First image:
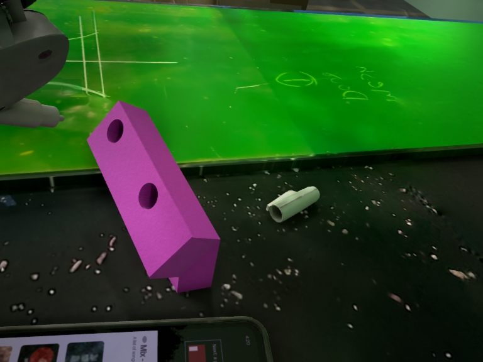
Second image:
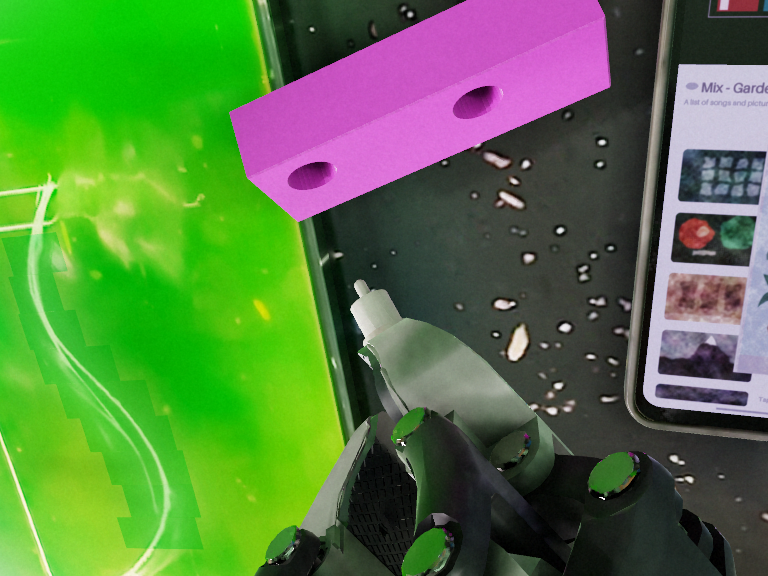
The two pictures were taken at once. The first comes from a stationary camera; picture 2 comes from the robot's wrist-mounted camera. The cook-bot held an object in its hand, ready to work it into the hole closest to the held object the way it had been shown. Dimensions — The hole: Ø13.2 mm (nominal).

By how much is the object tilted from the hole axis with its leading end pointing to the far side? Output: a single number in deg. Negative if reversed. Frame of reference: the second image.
0
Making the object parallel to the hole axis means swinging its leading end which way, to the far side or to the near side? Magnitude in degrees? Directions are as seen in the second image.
0 degrees
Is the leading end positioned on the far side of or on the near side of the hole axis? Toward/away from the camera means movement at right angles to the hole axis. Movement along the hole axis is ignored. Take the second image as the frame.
Near side
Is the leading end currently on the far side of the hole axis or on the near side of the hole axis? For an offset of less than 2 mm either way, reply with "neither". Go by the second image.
neither
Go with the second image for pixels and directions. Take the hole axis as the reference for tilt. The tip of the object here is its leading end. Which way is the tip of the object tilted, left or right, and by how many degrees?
Left, 10 degrees
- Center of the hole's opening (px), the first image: [115, 131]
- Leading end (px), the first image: [63, 118]
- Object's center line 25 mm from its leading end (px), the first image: [13, 111]
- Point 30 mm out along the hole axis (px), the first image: [65, 115]
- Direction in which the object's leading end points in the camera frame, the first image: [0.47, -0.01, 0.88]
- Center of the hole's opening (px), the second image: [312, 176]
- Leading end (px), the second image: [357, 280]
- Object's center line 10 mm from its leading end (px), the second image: [375, 314]
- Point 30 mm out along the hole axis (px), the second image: [343, 278]
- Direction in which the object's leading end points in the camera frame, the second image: [-0.45, -0.82, 0.35]
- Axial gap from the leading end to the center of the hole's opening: 32 mm
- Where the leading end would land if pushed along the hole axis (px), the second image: [323, 170]
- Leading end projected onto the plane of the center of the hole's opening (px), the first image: [117, 135]
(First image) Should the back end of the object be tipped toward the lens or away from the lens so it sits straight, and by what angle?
Away from the lens, 7°
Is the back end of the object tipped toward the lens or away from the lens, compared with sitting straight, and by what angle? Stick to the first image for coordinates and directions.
Toward the lens, 7°
